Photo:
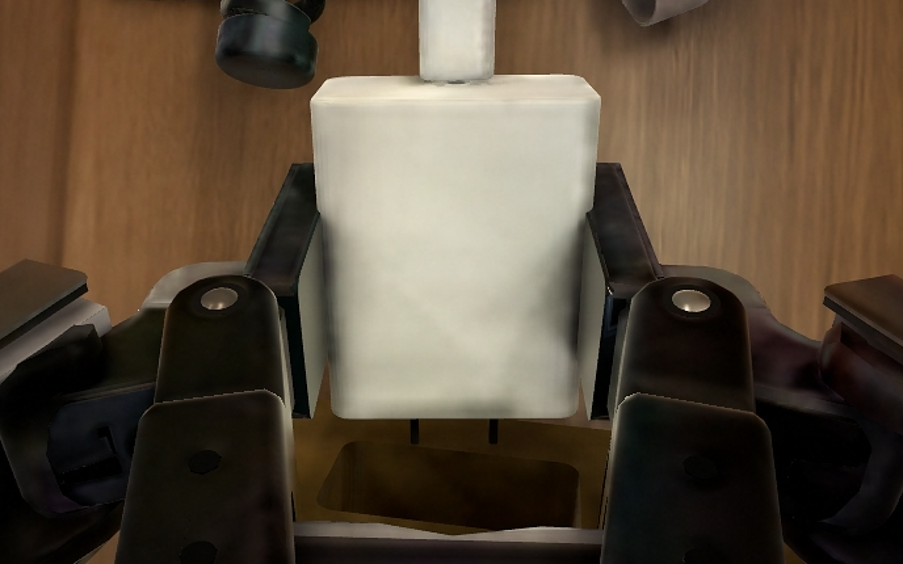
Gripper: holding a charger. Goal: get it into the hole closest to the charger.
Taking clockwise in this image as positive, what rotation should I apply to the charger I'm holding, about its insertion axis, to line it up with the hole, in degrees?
+8°
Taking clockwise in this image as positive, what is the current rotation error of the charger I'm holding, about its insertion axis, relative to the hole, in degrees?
-8°
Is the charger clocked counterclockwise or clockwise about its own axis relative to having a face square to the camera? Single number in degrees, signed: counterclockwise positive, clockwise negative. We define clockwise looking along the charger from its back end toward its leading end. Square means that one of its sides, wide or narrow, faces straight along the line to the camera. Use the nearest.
1
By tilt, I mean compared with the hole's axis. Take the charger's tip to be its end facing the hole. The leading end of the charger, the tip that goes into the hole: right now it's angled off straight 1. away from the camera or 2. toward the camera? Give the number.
1
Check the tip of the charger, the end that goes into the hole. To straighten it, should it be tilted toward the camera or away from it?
Toward the camera
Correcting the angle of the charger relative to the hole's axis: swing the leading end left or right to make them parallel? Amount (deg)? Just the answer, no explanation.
left, 3 deg
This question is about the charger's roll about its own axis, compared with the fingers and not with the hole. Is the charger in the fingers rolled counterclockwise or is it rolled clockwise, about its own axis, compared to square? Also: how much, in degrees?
counterclockwise, 1 deg
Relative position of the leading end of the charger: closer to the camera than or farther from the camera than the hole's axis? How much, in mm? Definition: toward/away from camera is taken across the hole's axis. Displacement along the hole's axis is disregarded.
farther, 7.8 mm
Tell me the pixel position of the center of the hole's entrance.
[452, 484]
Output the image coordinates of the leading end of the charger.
[453, 434]
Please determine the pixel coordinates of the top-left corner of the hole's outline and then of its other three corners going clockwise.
[346, 438], [578, 464], [583, 541], [310, 507]
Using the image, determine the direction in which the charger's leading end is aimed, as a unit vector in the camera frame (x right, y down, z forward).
[0.01, 0.91, 0.41]
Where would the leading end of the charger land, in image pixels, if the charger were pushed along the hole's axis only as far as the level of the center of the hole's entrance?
[452, 459]
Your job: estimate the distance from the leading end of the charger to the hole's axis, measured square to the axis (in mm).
7.9 mm
